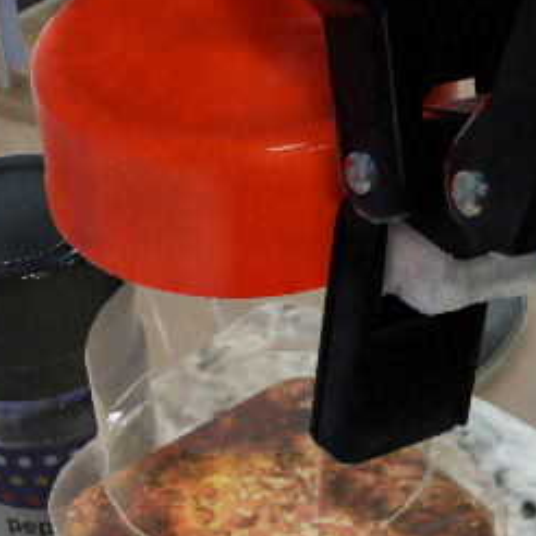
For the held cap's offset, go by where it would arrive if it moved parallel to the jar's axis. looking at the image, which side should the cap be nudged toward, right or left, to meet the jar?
left
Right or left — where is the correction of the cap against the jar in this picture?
Left
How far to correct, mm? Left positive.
2.8 mm
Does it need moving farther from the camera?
Yes.
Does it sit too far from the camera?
No.
